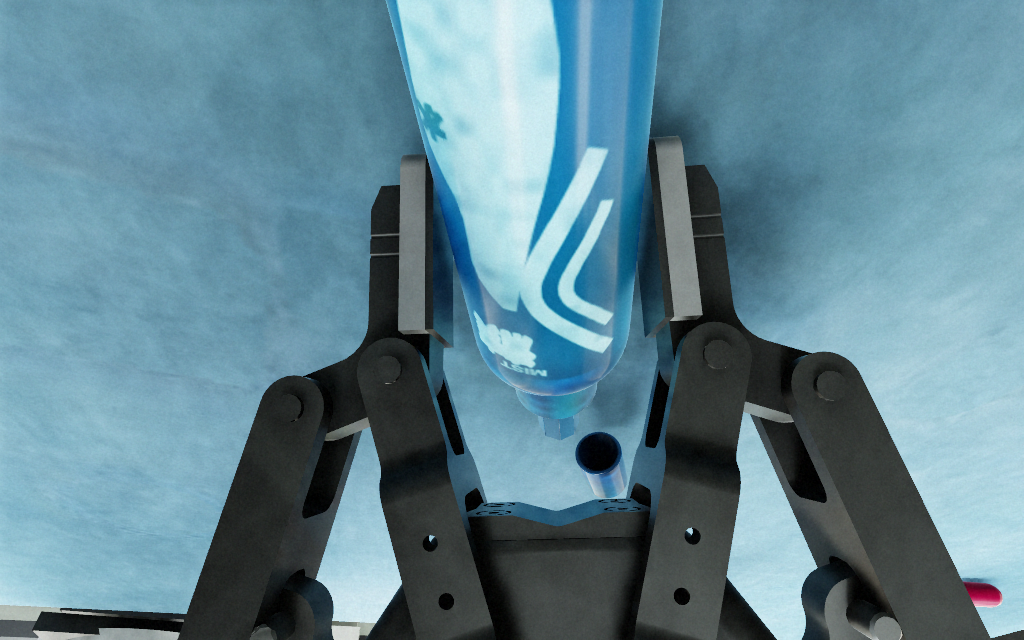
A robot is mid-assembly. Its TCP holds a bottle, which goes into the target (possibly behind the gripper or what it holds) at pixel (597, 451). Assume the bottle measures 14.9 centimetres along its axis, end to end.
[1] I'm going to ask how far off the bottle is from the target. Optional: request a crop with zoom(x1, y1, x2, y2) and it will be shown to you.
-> zoom(480, 310, 680, 510)
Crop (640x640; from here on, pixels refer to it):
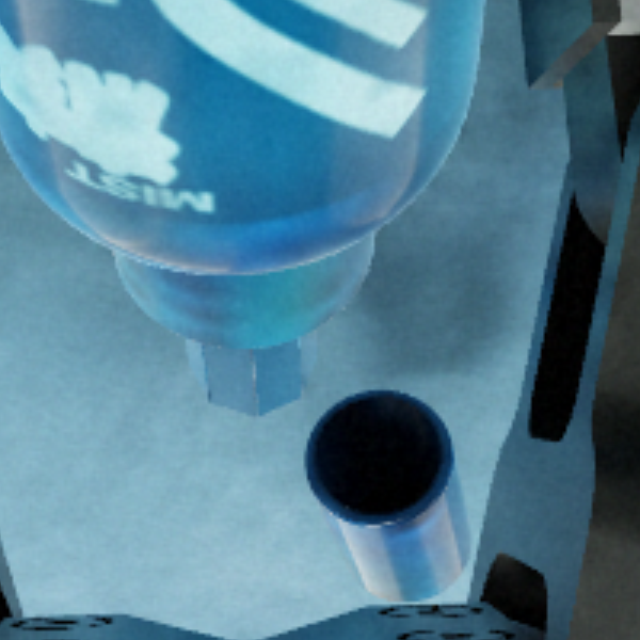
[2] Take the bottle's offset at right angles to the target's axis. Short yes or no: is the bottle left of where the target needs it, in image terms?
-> Yes
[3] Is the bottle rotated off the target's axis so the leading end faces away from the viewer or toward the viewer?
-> away
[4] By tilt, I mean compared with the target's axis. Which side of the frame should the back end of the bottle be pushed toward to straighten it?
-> Left
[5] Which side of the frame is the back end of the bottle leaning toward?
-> Right
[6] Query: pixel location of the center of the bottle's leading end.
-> (252, 358)
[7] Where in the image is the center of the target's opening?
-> (377, 453)
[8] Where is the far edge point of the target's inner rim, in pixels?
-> (356, 400)
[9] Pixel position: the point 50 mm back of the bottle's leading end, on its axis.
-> (229, 71)
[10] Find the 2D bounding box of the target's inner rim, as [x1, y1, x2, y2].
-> [314, 397, 440, 513]
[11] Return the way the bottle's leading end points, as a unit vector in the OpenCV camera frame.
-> [0.11, 0.63, 0.77]
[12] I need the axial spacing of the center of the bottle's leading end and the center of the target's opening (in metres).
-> 0.0309 m
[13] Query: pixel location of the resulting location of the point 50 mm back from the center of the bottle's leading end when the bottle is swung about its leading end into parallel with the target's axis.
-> (134, 74)
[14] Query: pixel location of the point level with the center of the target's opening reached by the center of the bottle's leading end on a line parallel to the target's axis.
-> (305, 485)
